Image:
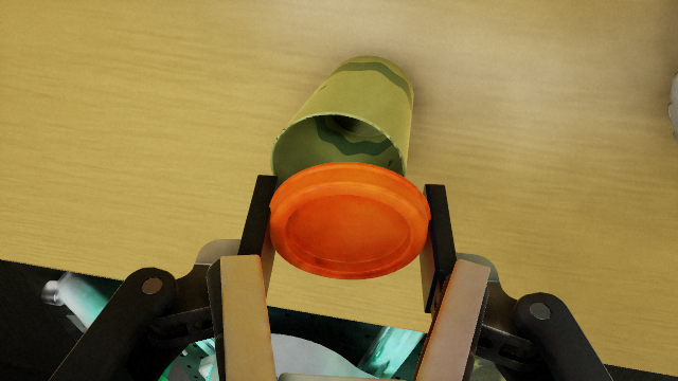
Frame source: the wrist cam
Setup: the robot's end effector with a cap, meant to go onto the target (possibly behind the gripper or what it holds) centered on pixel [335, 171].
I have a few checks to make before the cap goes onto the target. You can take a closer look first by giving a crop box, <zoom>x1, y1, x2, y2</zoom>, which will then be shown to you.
<zoom>210, 20, 500, 310</zoom>
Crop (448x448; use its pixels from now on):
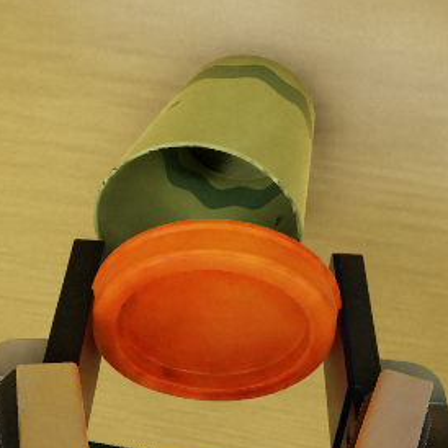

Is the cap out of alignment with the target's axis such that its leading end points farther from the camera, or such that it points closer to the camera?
Closer

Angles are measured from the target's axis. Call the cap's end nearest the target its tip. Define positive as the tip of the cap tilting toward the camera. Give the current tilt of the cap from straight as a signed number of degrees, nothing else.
4

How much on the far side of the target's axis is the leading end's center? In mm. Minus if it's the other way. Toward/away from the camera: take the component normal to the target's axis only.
8.5
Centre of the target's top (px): (194, 233)
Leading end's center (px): (212, 307)
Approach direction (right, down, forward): [0.18, -0.66, 0.73]
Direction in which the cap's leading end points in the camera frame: [0.07, -0.74, 0.67]
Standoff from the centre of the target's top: 11.5 mm
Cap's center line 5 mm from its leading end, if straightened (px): (208, 325)
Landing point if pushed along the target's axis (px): (221, 270)
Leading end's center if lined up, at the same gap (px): (184, 270)
